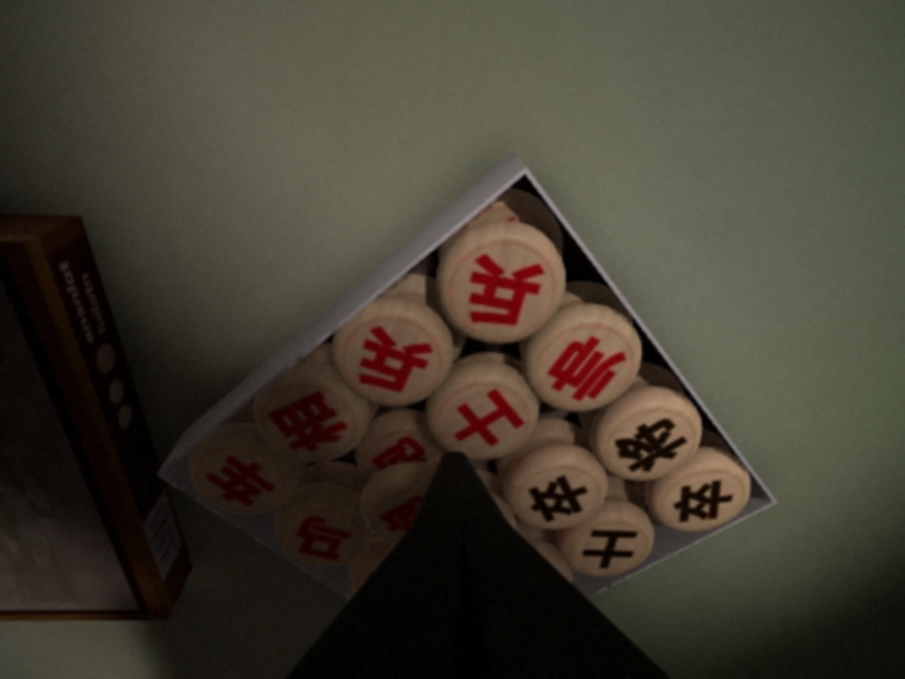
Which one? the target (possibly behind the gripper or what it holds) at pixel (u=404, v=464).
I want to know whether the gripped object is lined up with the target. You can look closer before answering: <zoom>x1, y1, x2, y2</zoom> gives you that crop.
<zoom>270, 390, 480, 600</zoom>
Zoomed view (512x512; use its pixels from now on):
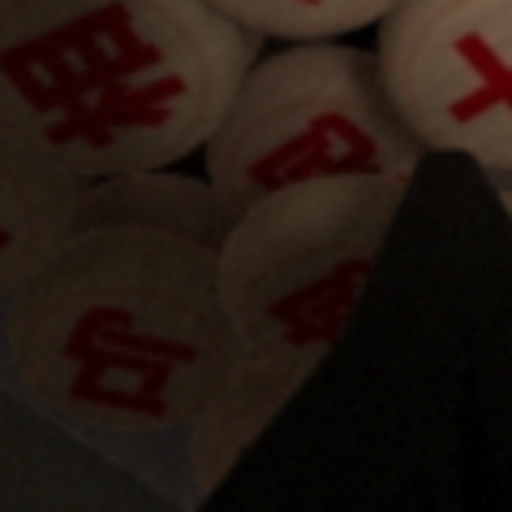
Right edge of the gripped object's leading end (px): (480, 251)
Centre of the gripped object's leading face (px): (356, 246)
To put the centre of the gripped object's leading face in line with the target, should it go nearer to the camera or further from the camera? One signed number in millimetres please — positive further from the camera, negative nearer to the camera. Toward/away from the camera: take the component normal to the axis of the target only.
0
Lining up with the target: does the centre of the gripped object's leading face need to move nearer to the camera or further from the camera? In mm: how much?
0 mm
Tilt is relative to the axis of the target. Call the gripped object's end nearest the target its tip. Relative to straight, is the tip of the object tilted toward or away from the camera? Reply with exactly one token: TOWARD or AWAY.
TOWARD
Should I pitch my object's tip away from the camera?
Yes.
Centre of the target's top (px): (326, 179)
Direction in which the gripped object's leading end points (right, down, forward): [-0.02, -0.61, 0.80]
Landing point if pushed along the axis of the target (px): (359, 182)
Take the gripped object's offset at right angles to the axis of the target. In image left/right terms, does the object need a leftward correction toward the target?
Yes
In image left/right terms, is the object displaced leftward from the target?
No
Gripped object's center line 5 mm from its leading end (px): (355, 289)
